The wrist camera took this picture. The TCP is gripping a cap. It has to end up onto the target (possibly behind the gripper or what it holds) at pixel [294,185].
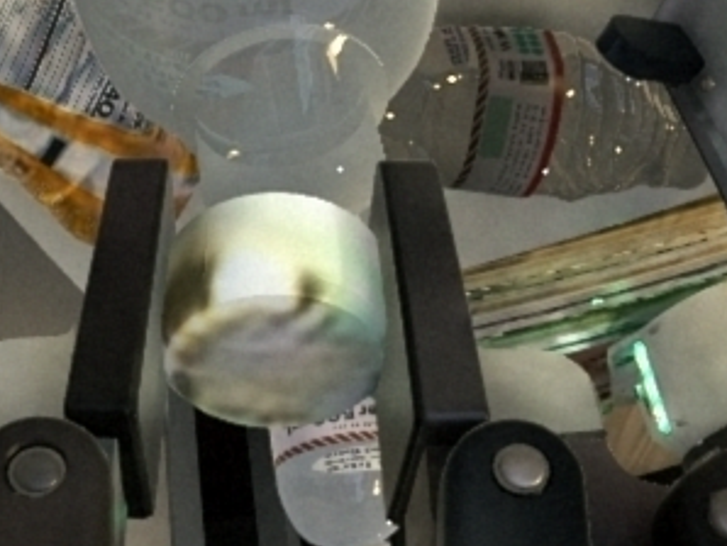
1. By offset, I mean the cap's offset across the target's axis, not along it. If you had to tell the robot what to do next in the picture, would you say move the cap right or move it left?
I'd say move it right.
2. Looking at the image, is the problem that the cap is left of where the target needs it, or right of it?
It's left of it.
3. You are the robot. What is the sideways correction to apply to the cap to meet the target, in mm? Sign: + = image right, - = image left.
+4.1 mm
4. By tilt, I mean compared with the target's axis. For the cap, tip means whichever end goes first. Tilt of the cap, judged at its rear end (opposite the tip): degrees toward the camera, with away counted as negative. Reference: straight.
14°
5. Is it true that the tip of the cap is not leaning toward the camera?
Yes
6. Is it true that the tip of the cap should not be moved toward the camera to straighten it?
No
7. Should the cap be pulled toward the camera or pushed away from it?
pulled
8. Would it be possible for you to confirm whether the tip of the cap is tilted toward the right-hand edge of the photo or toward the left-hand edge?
It is tilted toward the right-hand edge.
